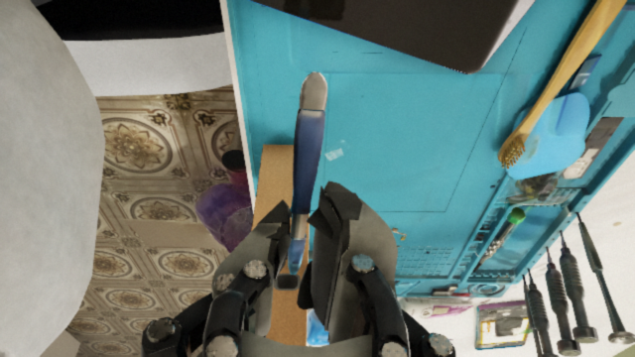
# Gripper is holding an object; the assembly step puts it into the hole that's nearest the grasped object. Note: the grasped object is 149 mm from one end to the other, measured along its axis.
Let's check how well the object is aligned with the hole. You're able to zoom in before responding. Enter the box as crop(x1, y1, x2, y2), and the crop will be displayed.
crop(250, 210, 350, 310)
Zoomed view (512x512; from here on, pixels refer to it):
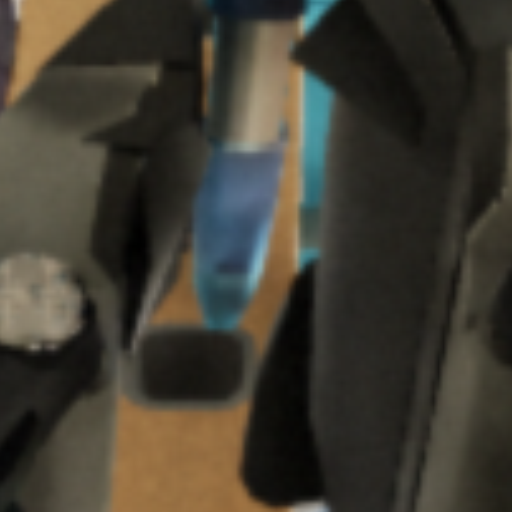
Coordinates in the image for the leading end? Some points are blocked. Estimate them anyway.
(220, 323)
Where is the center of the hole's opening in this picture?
(189, 365)
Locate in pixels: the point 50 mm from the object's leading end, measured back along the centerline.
(243, 124)
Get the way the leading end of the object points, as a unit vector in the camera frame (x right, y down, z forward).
[-0.09, 0.57, 0.82]
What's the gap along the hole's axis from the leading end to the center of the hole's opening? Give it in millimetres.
7 mm
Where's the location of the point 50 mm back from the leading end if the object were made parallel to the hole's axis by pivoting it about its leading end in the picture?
(210, 69)
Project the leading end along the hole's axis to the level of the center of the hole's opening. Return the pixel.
(222, 354)
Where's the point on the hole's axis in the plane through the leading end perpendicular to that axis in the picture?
(187, 335)
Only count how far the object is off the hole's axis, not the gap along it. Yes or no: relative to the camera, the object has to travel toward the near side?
Yes
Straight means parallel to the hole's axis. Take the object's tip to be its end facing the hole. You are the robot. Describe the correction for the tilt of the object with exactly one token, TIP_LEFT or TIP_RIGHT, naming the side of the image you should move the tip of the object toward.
TIP_RIGHT
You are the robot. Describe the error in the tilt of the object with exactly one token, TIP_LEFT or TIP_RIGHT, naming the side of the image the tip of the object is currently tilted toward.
TIP_LEFT
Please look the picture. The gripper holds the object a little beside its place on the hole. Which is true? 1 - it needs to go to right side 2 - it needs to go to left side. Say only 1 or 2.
2
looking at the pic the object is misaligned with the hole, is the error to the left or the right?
to the right
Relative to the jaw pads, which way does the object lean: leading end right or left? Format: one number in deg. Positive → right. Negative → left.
+1
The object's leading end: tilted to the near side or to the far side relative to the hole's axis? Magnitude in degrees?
Far side, 7°
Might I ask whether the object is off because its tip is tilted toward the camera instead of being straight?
No
